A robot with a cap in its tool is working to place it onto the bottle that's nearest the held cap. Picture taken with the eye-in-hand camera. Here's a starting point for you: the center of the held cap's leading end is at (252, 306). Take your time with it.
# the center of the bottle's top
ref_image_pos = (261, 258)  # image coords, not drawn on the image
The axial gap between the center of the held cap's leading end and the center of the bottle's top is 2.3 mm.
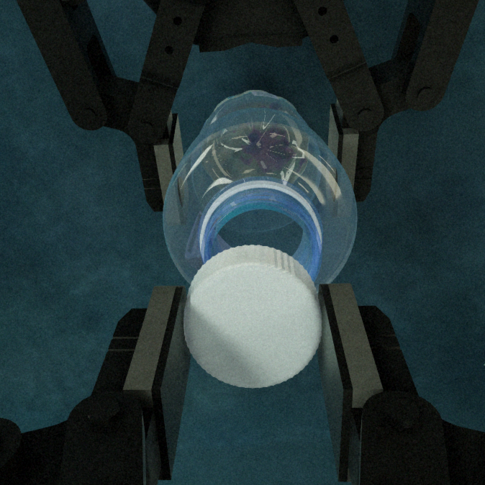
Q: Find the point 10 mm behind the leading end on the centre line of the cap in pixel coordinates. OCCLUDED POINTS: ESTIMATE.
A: (252, 325)
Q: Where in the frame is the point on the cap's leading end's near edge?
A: (249, 244)
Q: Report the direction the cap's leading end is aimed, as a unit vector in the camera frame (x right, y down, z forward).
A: [0.05, -0.30, 0.95]
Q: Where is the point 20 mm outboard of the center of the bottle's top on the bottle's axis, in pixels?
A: (263, 291)
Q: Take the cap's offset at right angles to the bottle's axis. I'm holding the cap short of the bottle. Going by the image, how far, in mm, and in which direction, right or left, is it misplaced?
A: 2.7 mm, left
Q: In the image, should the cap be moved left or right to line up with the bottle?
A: Right
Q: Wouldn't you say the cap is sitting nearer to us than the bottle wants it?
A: No
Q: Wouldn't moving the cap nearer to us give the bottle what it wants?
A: Yes
